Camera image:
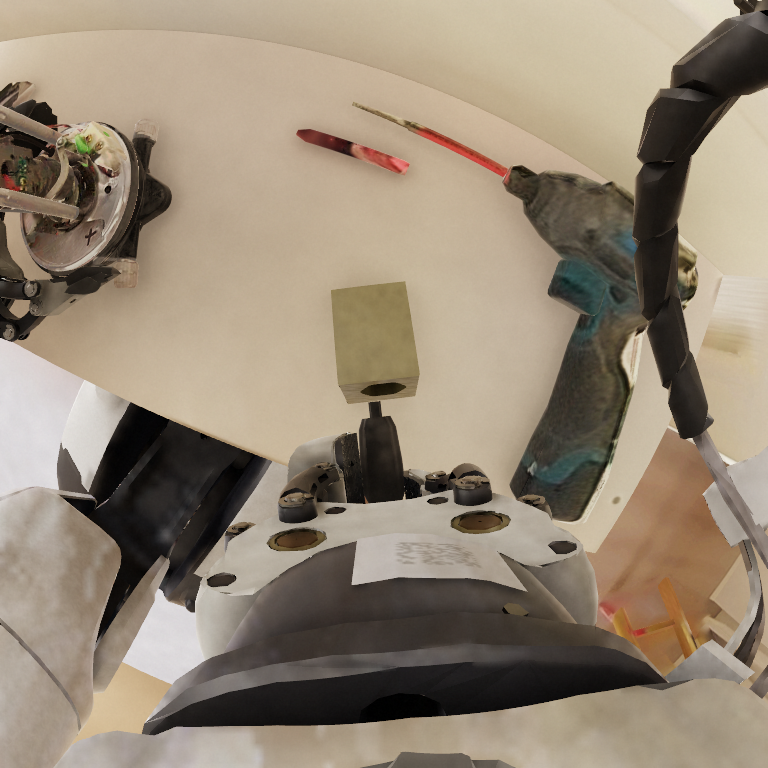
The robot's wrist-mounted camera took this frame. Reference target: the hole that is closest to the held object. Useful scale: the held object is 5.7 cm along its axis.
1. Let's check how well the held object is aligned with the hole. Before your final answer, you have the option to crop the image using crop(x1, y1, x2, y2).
crop(240, 330, 440, 530)
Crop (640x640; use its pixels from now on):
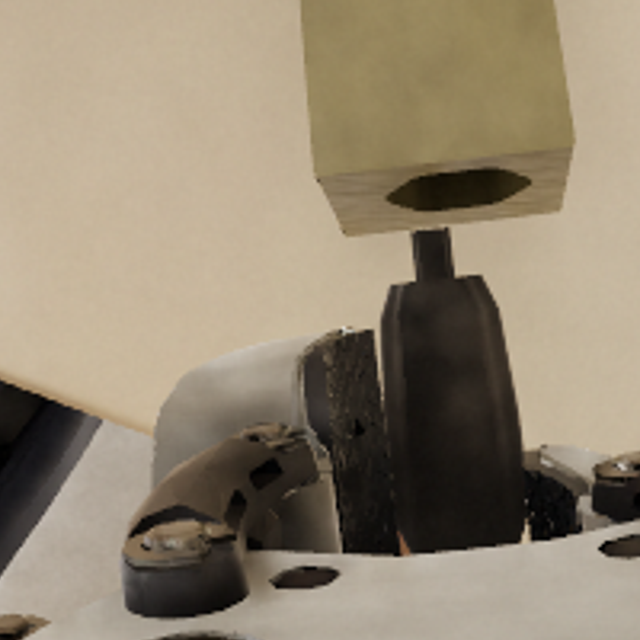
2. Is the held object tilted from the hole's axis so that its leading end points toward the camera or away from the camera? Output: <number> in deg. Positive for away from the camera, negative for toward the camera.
-12
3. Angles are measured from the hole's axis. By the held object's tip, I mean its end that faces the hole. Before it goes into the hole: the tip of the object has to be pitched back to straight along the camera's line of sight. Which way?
Away from the lens
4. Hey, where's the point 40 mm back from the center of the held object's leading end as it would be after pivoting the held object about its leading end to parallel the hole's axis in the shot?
[462, 515]
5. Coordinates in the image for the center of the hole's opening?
[458, 190]
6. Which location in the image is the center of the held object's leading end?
[429, 229]
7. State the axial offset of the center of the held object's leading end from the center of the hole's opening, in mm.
5.6 mm
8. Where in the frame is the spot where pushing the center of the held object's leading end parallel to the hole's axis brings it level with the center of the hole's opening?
[425, 191]
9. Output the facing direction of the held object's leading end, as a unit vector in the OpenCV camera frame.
[-0.11, -0.99, 0.08]
